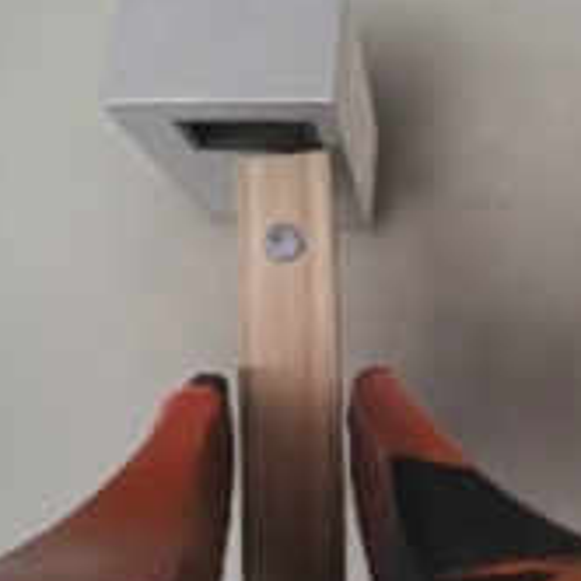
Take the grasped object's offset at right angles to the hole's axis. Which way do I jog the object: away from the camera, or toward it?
away
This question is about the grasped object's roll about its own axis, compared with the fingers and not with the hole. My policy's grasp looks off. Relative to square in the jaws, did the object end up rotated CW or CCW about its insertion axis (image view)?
CCW
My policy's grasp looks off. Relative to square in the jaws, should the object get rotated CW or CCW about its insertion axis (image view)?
CW
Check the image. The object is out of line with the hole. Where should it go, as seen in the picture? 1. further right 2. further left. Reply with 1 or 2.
2
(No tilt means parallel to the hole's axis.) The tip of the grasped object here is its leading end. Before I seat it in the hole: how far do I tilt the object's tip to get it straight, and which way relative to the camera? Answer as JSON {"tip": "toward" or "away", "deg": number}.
{"tip": "toward", "deg": 2}
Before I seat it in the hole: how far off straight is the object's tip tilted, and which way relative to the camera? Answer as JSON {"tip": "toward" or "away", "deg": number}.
{"tip": "away", "deg": 2}
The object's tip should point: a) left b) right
b
